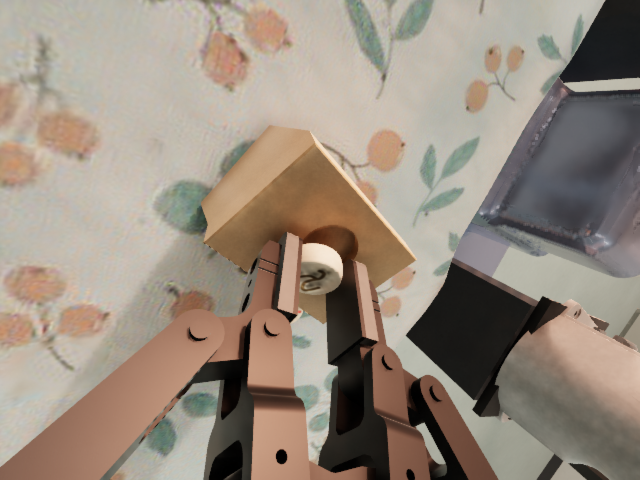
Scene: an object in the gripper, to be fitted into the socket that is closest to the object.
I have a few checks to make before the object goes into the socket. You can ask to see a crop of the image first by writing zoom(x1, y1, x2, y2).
zoom(230, 150, 390, 310)
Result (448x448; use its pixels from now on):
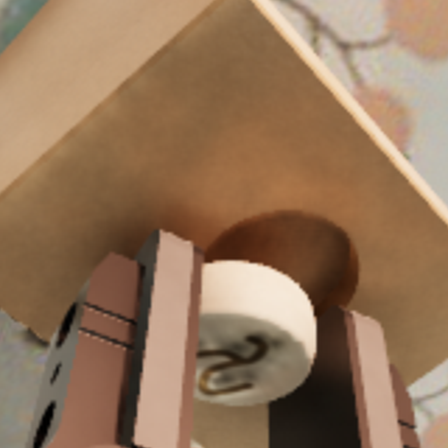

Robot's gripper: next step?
Tilt the object's rear end 14.6 degrees right and 9.0 degrees to the near side, pivoting on its leading end. Shift the object 7 mm right and 2 mm to the far side. Then guide it straight in.
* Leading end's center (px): (236, 309)
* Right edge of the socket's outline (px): (358, 259)
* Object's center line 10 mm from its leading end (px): (231, 363)
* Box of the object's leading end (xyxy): [159, 257, 312, 355]
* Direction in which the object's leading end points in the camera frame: [0.05, -0.73, 0.68]
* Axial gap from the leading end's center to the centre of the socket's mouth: 6 mm
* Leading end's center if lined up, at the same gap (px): (284, 304)
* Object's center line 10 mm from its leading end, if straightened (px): (246, 353)
